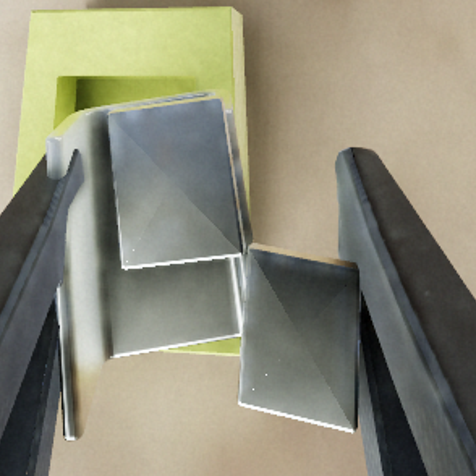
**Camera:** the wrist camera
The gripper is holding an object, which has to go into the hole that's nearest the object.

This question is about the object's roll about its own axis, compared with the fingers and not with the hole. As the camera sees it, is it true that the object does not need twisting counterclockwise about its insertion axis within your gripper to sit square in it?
Yes
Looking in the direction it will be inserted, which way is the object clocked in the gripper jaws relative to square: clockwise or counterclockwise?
Counterclockwise
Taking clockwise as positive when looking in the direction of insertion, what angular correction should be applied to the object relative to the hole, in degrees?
8°
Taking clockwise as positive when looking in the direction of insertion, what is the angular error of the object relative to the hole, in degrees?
-8°
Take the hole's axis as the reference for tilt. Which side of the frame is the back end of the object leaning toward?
Right
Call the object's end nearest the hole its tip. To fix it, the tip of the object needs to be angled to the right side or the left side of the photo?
It needs to be angled to the right side.
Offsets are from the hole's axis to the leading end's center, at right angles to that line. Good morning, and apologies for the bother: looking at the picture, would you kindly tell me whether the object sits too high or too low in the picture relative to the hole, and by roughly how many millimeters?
Too low, by 2.0 mm
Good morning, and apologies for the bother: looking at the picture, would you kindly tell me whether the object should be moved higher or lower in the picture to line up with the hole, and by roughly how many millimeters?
Higher, by 2.0 mm
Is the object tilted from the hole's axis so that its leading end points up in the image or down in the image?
Up
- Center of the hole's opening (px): x=121, y=178
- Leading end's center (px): x=163, y=211
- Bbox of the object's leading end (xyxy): [77, 86, 259, 352]
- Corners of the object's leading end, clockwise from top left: x=77, y=109, x=223, y=86, x=259, y=325, x=96, y=352
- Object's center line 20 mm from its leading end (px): x=152, y=271
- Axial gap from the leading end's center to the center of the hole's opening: 13.1 mm
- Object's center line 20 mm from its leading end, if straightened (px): x=134, y=251
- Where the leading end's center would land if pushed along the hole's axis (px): x=177, y=193
